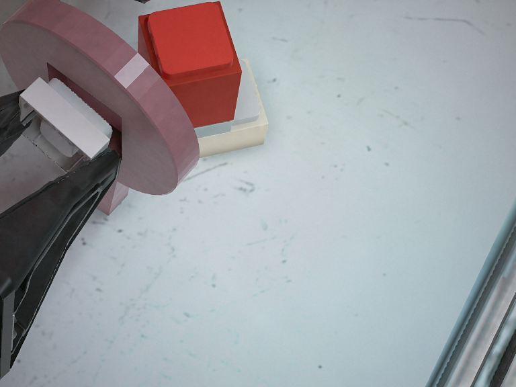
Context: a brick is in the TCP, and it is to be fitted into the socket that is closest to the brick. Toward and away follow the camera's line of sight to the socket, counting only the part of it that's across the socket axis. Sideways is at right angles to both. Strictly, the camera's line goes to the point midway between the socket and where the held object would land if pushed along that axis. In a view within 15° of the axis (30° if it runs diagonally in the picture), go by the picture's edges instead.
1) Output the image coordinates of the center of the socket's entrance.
[85, 112]
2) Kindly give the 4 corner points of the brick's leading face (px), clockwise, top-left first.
[53, 74], [114, 127], [105, 154], [49, 104]
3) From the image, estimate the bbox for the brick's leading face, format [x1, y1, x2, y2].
[49, 74, 114, 154]
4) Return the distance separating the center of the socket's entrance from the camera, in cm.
43.0 cm
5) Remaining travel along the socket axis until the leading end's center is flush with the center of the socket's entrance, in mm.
3 mm
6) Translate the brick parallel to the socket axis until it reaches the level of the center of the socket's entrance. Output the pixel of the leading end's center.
[85, 110]
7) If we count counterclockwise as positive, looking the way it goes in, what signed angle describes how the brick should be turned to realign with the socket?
10°
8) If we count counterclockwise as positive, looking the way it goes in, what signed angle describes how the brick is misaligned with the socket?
-10°
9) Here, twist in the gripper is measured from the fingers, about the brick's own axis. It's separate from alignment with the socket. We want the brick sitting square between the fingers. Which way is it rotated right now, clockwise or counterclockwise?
Right now it's rotated clockwise, by 10°.
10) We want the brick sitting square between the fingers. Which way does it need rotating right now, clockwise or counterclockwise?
It needs rotating counterclockwise, by 10°.
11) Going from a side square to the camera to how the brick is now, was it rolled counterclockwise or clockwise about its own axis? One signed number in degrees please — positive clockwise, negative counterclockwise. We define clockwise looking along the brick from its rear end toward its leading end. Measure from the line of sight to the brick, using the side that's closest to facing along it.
-11
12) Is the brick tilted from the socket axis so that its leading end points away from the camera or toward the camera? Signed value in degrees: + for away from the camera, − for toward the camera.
-1
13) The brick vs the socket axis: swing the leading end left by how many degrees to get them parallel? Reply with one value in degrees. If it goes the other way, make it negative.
+1
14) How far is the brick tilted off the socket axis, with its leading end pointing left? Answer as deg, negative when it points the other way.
-1
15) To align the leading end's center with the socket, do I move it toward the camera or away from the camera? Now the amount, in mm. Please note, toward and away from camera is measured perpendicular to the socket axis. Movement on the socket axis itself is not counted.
away, 1 mm
